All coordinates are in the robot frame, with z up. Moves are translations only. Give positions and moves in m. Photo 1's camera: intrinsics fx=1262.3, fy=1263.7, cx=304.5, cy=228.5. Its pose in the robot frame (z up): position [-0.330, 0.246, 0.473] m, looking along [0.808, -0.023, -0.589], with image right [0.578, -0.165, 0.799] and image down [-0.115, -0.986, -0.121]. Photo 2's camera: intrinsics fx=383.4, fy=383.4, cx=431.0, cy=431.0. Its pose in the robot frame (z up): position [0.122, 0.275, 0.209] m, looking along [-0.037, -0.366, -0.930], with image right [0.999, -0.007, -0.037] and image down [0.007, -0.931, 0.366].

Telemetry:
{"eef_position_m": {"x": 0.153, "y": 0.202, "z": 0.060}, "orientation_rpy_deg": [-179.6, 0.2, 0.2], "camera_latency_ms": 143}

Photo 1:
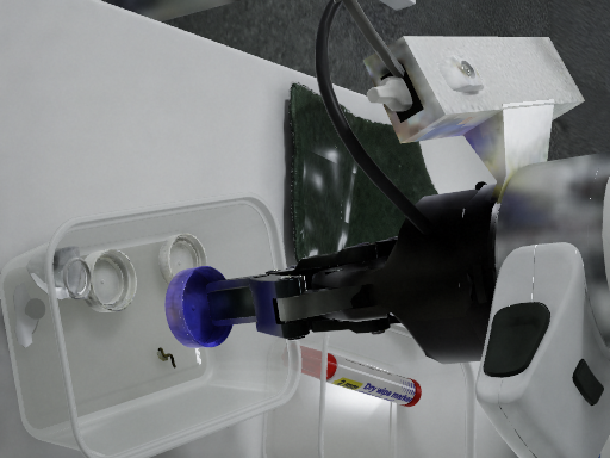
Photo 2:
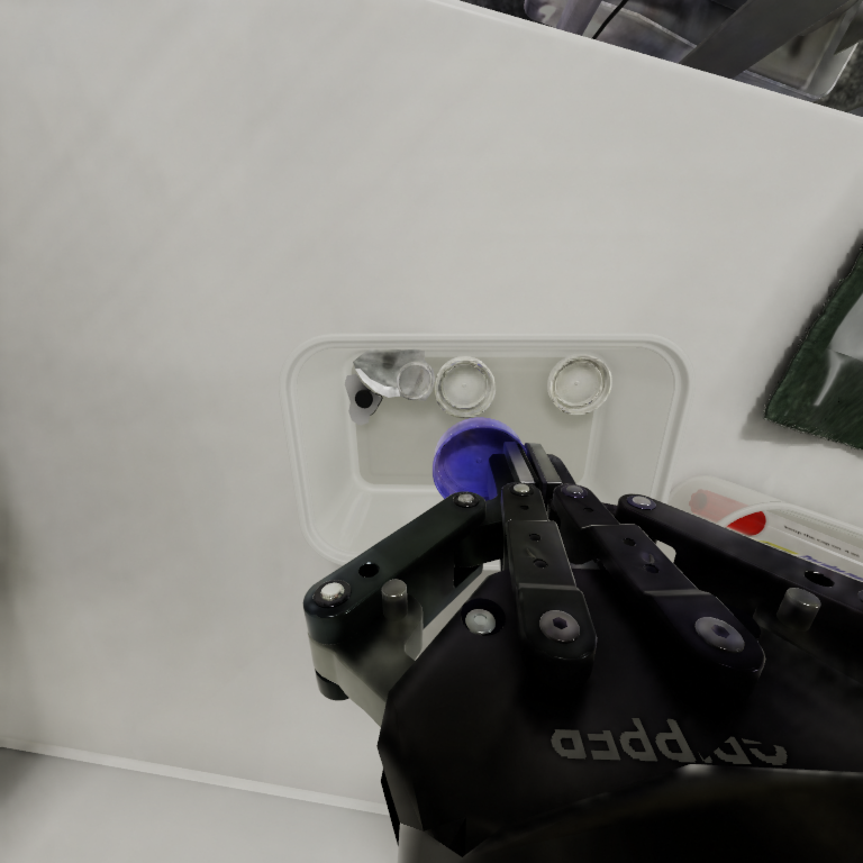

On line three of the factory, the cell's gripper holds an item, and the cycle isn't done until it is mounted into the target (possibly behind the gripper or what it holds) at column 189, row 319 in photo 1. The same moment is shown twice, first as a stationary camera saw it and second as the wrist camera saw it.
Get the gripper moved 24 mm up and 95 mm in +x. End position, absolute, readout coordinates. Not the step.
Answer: {"x": 0.248, "y": 0.202, "z": 0.084}
